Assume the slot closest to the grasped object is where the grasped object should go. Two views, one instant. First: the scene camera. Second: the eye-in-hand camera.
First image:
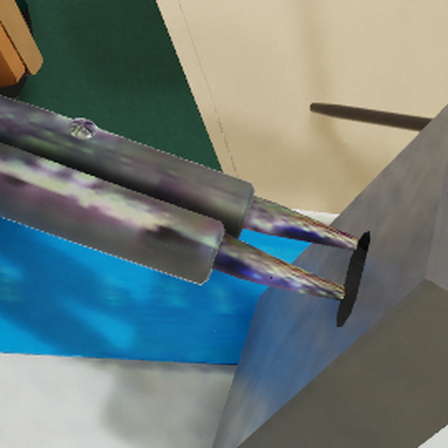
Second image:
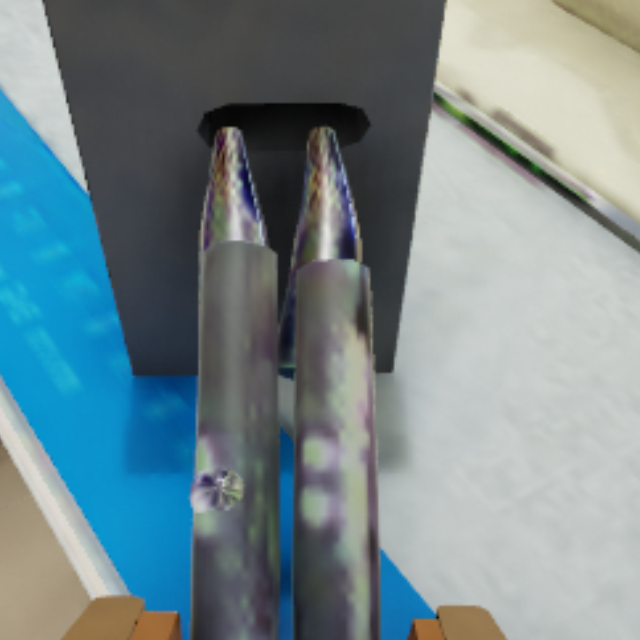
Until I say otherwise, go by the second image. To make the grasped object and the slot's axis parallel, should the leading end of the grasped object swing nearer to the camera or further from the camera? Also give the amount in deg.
further, 18°

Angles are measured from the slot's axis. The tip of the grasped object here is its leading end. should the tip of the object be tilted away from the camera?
yes

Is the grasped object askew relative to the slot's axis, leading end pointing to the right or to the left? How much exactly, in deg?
right, 1°

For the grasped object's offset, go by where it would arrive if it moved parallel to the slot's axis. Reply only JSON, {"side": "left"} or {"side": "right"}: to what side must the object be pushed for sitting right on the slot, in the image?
{"side": "right"}
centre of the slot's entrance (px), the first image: (353, 278)
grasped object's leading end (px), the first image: (351, 269)
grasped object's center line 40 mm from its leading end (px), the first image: (79, 176)
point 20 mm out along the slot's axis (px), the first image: (230, 203)
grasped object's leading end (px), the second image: (275, 128)
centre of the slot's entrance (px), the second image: (283, 128)
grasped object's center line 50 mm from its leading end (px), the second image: (276, 589)
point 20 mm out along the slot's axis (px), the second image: (286, 246)
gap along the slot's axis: 0.8 mm
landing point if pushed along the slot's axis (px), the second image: (275, 124)
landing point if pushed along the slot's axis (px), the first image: (355, 272)

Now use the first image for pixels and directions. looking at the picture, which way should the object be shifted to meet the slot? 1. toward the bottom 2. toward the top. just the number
1

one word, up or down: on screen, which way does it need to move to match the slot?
down
